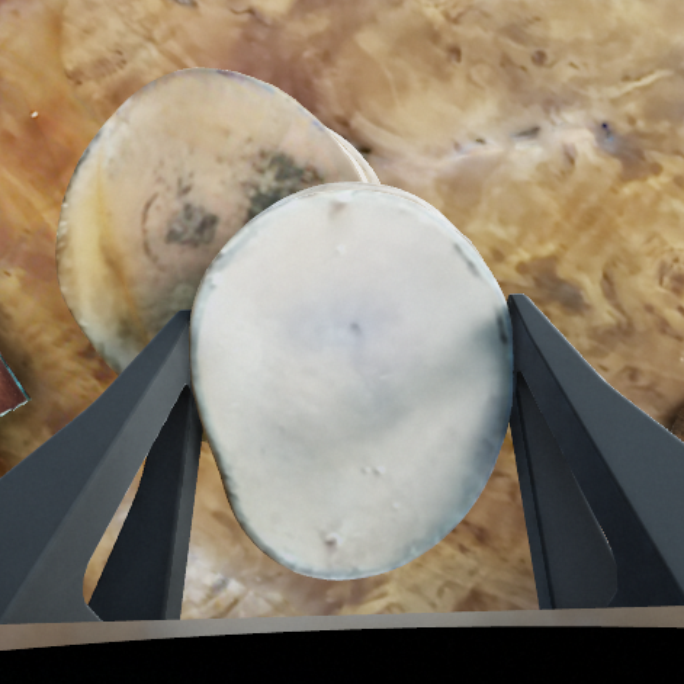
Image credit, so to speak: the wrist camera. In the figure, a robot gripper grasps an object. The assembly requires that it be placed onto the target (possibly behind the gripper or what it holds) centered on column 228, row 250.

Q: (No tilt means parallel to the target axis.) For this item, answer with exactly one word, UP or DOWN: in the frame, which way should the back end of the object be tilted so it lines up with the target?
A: UP
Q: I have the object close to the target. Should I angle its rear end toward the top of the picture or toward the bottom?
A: Top
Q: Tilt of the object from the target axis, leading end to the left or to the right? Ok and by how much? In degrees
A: 1° right
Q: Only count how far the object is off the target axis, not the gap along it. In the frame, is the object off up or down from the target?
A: down
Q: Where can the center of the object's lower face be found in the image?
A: (345, 358)
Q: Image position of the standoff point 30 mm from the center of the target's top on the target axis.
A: (193, 247)
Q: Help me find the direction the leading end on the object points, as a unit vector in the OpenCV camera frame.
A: [0.01, -0.12, 0.99]
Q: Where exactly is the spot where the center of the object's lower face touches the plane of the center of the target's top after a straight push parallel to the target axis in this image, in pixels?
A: (345, 356)
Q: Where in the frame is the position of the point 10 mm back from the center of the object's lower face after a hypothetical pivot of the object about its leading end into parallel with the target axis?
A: (343, 365)
